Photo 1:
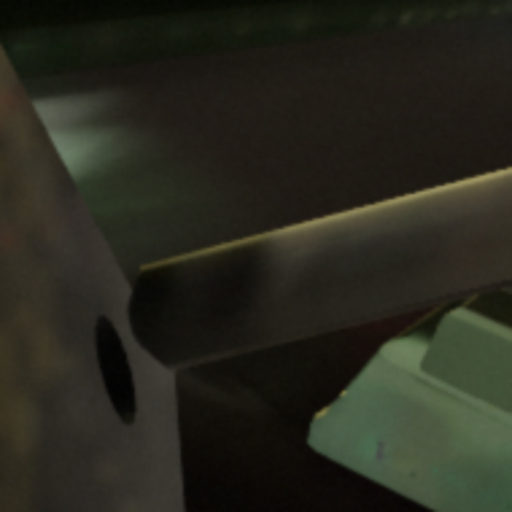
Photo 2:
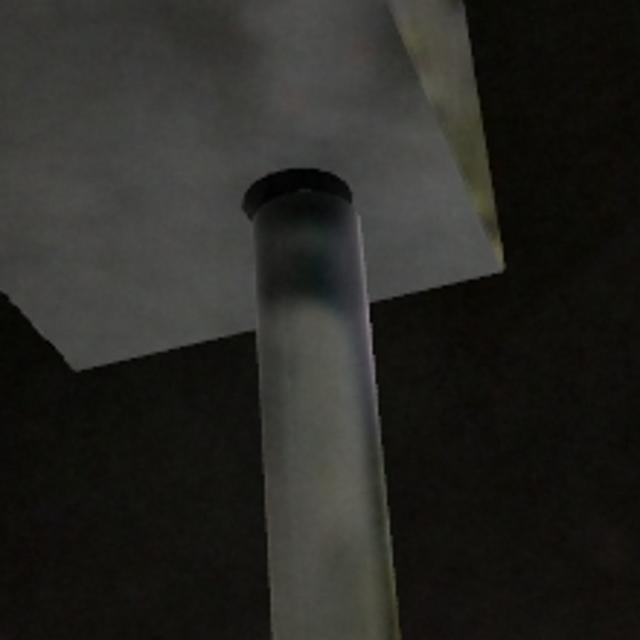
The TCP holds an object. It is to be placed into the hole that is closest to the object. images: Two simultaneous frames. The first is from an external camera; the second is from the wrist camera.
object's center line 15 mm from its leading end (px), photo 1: (307,280)
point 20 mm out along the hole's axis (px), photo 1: (340,314)
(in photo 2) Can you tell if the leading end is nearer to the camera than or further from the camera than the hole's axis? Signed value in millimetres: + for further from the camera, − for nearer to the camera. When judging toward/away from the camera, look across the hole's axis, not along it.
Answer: -3.7
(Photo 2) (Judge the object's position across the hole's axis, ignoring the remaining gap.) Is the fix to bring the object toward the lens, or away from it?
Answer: Away from the lens, 3.7 mm.
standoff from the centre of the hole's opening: 3.1 mm
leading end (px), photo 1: (135,324)
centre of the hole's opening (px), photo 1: (116,370)
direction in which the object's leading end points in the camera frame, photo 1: [-0.96, 0.22, 0.15]
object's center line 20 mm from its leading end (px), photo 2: (319,409)
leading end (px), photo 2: (304,204)
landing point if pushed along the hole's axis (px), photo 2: (301,176)
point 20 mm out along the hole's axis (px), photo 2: (313,399)
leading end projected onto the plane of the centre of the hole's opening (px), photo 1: (101,332)
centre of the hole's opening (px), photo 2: (297,201)
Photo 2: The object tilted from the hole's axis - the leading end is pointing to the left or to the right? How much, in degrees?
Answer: 0 degrees
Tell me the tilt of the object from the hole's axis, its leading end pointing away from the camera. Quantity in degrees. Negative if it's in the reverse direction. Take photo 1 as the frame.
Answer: 0
